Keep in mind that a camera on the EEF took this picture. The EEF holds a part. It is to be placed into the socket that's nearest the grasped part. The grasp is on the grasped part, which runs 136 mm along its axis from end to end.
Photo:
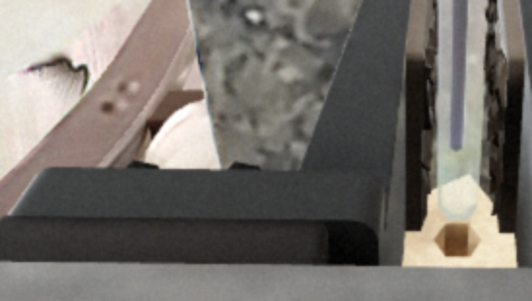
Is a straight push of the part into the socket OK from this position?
Not yet. Swing the part's rear end 9.3 degrees away from the camera, pivoting on its leading end. Move the part 6.8 mm toward the camera. Then slide it straight in.
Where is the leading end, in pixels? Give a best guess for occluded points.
[457, 205]
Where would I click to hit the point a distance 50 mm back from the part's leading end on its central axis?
[462, 34]
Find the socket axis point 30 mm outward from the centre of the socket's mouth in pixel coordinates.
[463, 126]
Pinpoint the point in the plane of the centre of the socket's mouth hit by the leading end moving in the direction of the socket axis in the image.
[457, 213]
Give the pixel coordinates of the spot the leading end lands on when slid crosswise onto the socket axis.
[458, 232]
